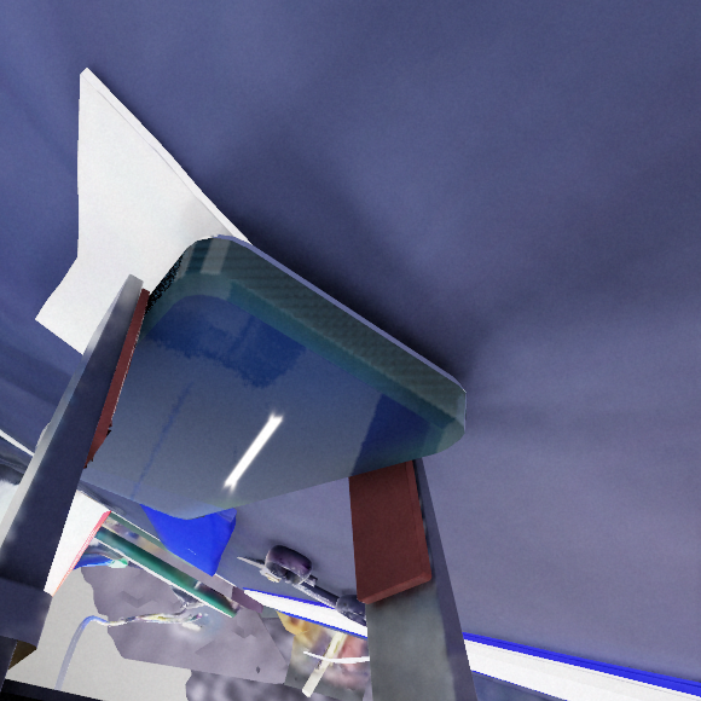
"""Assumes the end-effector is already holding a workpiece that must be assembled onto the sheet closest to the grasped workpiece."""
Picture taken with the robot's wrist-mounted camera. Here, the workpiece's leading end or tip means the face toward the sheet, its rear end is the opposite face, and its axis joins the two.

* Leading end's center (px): x=197, y=417
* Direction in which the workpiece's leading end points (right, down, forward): [0.25, -0.87, 0.44]
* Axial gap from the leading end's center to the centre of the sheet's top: 21.9 mm
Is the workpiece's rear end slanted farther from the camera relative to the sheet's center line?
No
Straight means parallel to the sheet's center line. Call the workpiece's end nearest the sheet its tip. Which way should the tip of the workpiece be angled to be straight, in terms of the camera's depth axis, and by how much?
Toward the camera, 9°
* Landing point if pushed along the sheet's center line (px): x=229, y=367
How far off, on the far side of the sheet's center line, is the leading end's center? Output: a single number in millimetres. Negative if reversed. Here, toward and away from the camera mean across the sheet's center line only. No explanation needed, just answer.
-14.1
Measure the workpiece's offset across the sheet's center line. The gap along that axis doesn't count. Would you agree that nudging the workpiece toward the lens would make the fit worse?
Yes
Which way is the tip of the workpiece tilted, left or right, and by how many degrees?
Left, 12 degrees
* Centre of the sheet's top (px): x=165, y=341
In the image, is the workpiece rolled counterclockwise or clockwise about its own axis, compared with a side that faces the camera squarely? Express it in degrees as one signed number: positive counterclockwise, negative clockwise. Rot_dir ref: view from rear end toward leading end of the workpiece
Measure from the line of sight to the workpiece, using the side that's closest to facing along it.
-20
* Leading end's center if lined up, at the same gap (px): x=132, y=388
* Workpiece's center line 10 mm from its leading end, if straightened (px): x=182, y=441
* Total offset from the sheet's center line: 28.0 mm
